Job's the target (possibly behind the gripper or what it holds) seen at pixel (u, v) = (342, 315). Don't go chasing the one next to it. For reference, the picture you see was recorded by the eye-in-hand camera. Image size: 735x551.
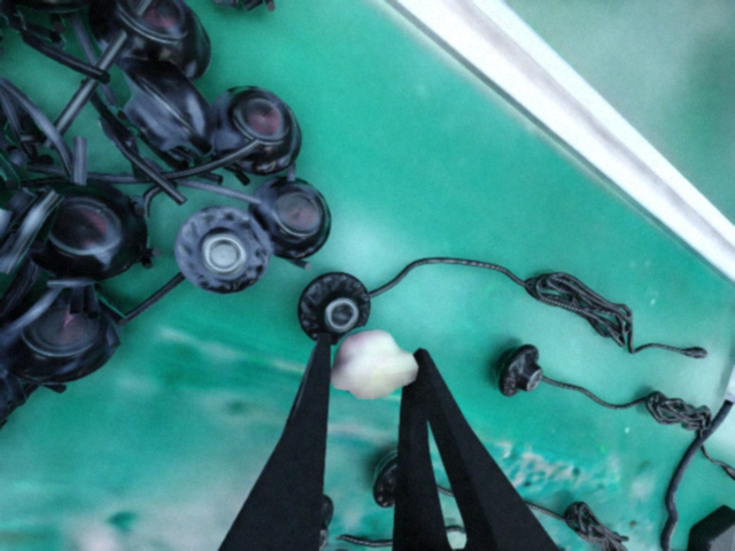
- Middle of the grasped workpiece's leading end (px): (365, 356)
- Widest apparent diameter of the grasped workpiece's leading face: 65 px
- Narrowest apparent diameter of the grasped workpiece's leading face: 58 px
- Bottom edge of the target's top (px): (342, 332)
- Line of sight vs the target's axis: 24°
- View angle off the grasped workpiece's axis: 28°
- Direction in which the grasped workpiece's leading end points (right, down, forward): [-0.17, -0.24, 0.96]
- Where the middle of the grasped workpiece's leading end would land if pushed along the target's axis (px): (332, 320)
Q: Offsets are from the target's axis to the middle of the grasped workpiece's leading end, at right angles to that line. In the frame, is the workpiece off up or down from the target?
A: down
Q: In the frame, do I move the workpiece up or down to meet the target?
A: up
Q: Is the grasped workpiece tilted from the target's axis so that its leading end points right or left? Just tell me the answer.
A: Right
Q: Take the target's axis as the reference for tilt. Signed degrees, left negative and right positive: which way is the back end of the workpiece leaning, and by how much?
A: -12°
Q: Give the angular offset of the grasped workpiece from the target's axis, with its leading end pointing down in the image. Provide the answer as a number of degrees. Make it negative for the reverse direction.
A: -3
